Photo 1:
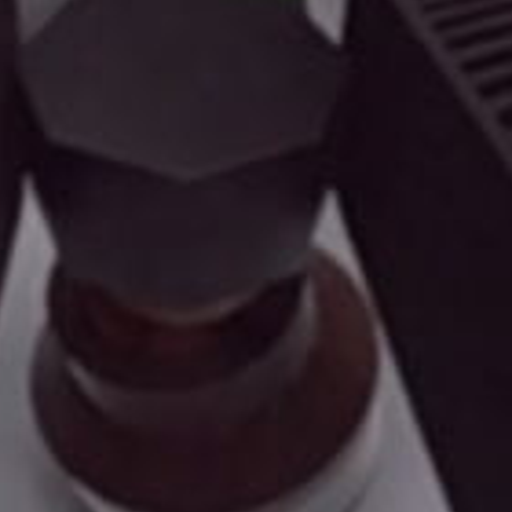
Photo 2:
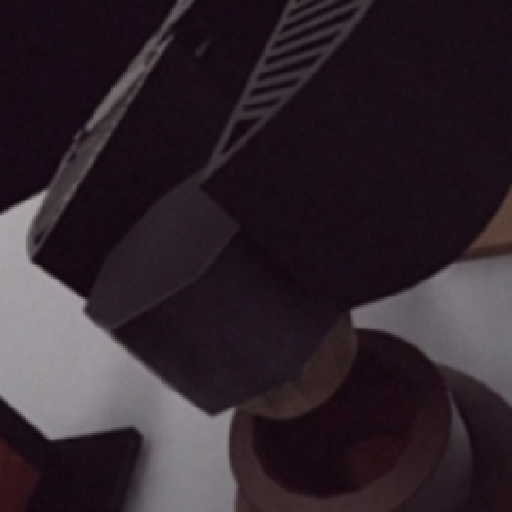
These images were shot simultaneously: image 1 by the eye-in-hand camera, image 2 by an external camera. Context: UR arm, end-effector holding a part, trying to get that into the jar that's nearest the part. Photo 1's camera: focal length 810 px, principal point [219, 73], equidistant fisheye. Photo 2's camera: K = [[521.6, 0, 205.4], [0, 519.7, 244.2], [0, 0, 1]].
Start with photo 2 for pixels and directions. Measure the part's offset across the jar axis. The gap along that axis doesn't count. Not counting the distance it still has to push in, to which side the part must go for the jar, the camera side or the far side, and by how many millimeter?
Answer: To the camera side, 4.4 mm.
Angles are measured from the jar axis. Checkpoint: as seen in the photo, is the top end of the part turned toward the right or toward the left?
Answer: left
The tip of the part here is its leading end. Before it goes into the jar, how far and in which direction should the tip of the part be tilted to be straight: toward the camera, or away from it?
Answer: 6° away from the camera
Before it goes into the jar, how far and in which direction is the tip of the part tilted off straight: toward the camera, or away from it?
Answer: 6° toward the camera
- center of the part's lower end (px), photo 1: [181, 258]
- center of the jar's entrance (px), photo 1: [172, 274]
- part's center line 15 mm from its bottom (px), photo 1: [181, 166]
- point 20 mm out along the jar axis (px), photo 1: [137, 165]
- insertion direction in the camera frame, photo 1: [0.15, 0.77, 0.62]
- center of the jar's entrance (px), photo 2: [328, 414]
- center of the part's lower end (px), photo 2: [300, 362]
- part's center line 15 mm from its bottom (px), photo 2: [239, 298]
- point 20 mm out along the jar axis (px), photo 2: [271, 327]
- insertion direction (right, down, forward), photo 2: [0.48, 0.73, 0.48]
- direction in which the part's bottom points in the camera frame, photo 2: [0.63, 0.68, 0.38]
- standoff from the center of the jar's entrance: 7.5 mm
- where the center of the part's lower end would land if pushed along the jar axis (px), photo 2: [319, 392]
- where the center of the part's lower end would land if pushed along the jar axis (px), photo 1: [193, 295]
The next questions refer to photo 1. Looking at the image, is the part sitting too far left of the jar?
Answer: No
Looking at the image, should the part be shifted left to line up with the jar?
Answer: Yes
